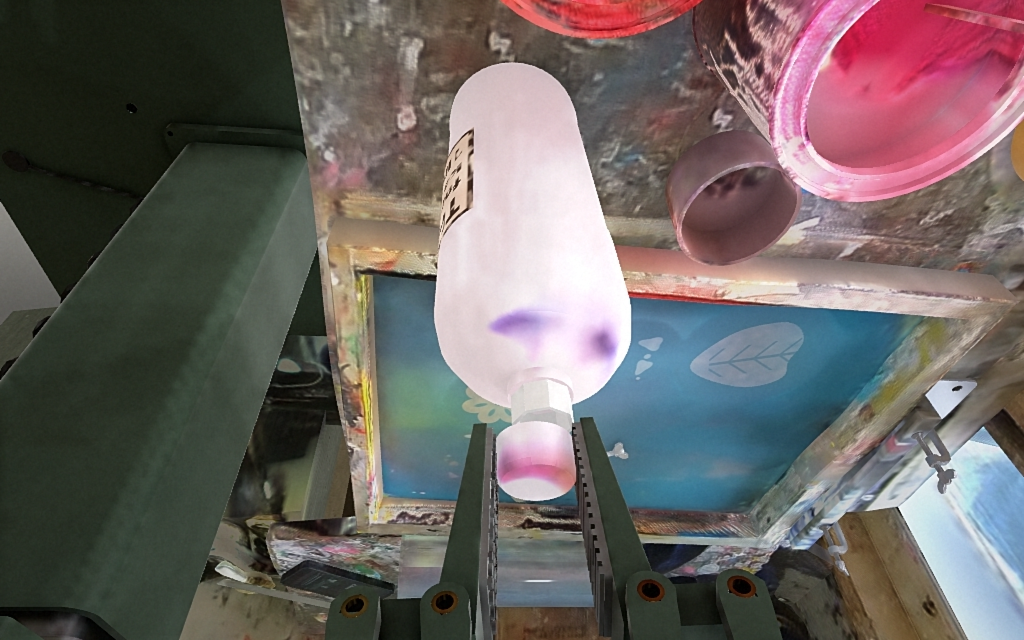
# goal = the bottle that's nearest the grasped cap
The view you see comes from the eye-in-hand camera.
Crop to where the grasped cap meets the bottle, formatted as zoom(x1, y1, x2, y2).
zoom(440, 370, 590, 520)
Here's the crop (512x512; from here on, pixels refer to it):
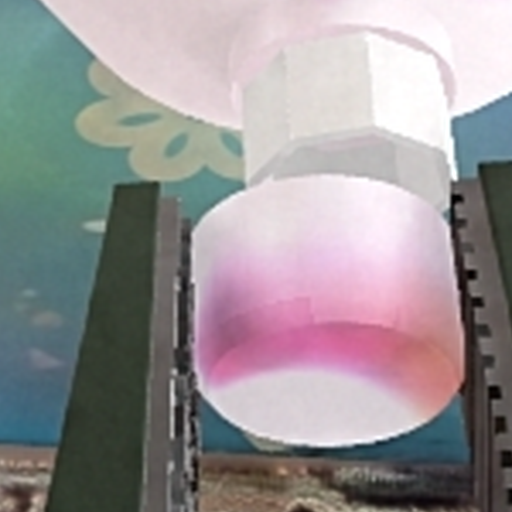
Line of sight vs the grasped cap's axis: 56.4°
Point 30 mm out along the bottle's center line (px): [375, 459]
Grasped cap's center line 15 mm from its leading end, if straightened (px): [330, 379]
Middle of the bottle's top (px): [352, 191]
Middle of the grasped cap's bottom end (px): [321, 250]
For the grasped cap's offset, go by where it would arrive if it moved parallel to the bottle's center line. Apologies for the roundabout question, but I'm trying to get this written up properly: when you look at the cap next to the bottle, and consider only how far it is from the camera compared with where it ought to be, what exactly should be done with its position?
Move it closer to the camera
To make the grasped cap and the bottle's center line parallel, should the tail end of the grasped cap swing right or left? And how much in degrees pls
Right, 0.1°
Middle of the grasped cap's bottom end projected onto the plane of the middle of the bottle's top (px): [319, 220]
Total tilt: 0.2°
